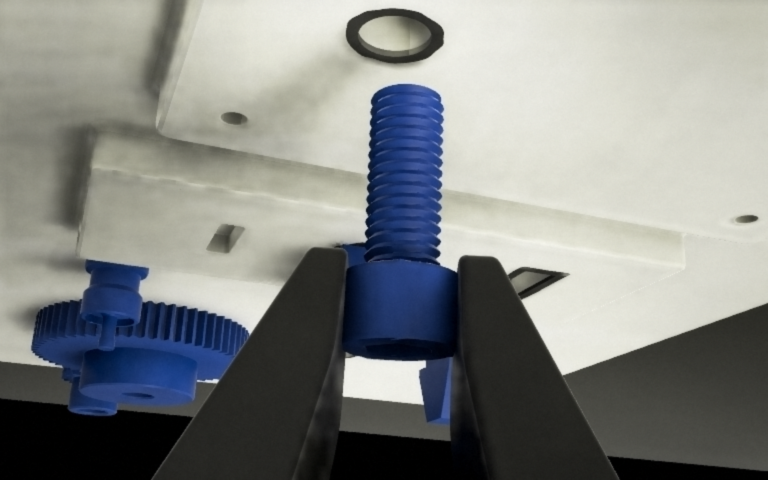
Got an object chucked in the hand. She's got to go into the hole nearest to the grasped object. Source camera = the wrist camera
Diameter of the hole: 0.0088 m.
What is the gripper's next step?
Tilt the object's back end 3° nearer to the camera, pivoting on its leading end. Move the object 1.7 mm to the left and 3.7 mm further from the camera. Then push it straight in.
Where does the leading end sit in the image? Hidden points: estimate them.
(407, 100)
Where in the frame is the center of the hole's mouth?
(394, 36)
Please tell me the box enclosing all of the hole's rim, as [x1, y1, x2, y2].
[357, 15, 431, 56]
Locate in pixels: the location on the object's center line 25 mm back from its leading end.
(400, 319)
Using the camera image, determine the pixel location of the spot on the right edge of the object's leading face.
(444, 101)
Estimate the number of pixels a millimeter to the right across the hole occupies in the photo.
8.4
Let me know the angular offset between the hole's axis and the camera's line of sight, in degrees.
57°
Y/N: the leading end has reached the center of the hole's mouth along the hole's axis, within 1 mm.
no
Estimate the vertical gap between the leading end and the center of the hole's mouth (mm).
10.6 mm
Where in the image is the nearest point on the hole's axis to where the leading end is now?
(392, 115)
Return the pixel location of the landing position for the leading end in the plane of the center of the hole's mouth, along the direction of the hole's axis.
(409, 19)
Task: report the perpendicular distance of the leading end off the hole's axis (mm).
4.1 mm
